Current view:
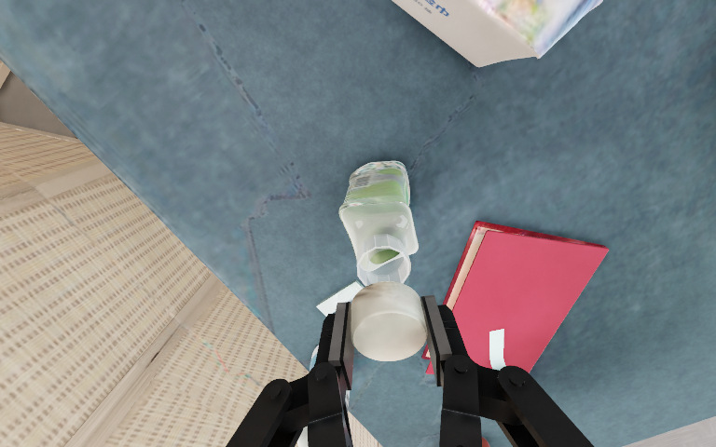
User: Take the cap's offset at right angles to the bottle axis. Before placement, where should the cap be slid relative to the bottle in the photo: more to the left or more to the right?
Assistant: It should be slid more to the right.

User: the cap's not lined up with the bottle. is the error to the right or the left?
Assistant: to the left

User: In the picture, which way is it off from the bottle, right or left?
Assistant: left

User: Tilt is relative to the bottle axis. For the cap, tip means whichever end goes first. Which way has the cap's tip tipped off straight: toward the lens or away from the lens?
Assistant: Toward the lens, by 7°.

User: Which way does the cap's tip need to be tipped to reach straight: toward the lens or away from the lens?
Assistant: Away from the lens, by 7°.

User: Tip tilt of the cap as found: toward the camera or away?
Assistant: As found, the tip is tilted 7° toward the camera.

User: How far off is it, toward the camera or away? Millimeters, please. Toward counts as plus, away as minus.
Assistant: -9.5 mm
